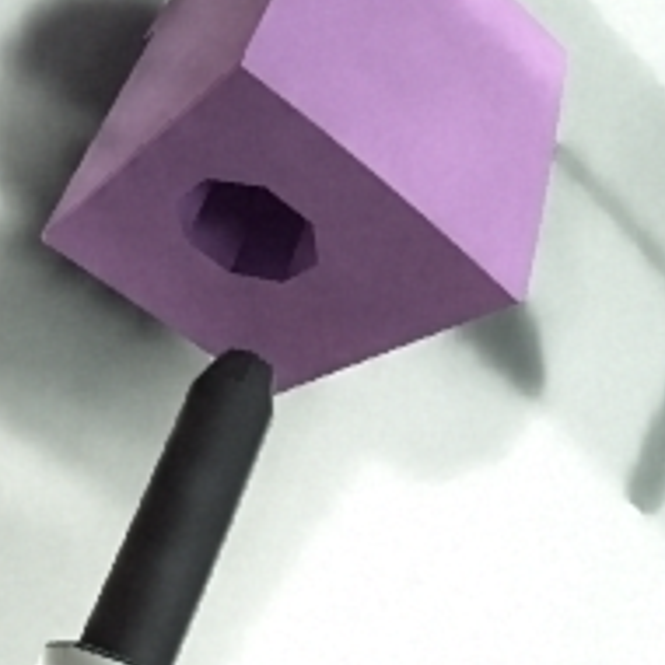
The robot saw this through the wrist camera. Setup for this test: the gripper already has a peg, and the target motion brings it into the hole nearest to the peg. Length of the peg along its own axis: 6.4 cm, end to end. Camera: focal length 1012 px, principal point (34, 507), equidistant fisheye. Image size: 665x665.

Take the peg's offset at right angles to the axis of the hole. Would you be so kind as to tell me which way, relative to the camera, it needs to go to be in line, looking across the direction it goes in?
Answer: Toward the camera
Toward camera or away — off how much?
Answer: 5 mm away from the camera.
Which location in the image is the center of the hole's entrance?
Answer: (246, 232)
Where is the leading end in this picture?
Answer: (247, 363)
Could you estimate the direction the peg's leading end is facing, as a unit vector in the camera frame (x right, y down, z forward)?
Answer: [0.41, -0.86, 0.31]
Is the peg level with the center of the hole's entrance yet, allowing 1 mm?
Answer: no
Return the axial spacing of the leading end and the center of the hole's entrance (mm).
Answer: 9 mm
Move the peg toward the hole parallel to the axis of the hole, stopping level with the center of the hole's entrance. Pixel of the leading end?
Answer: (279, 281)
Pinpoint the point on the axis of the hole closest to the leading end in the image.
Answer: (211, 315)
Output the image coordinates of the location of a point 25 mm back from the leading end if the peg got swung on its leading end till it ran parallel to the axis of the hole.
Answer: (139, 626)
